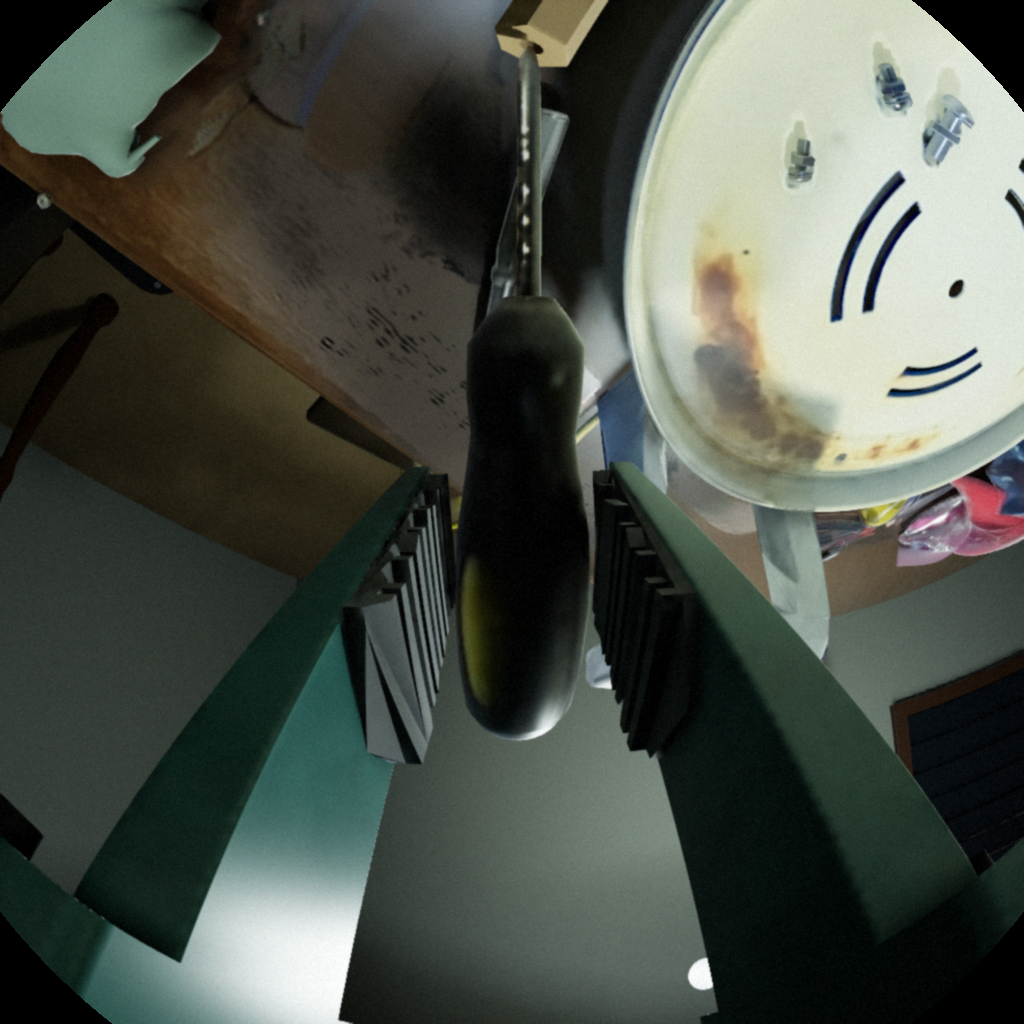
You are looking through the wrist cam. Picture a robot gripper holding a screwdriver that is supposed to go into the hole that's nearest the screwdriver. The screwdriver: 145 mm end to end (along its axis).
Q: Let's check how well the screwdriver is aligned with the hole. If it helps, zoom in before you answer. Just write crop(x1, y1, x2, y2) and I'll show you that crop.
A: crop(400, 10, 580, 190)
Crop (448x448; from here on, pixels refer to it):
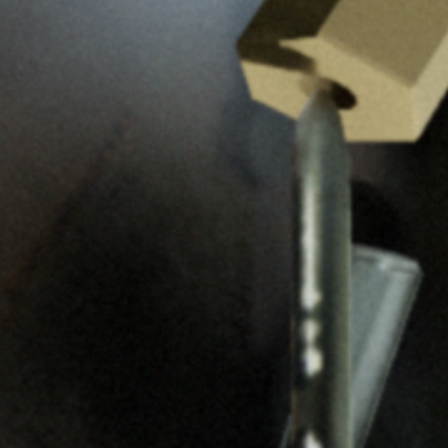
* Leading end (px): x=320, y=92
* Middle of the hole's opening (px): x=327, y=92
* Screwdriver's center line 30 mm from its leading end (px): x=314, y=405
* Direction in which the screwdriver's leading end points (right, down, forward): [0.02, -0.94, -0.35]
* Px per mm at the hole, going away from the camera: 5.7
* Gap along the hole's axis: 2.6 mm
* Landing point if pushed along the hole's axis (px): x=333, y=71
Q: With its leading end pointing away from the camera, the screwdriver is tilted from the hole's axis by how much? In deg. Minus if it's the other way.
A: 12
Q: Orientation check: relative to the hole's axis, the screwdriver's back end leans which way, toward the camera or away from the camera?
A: Toward
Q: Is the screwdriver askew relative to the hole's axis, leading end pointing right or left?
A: Left
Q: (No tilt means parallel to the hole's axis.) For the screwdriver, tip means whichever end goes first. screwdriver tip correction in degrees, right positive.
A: 20
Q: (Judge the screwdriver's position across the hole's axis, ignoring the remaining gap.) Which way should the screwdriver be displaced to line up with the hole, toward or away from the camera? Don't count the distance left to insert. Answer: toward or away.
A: away
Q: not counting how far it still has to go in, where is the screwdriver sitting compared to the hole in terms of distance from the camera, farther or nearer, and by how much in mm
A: nearer, 3.9 mm
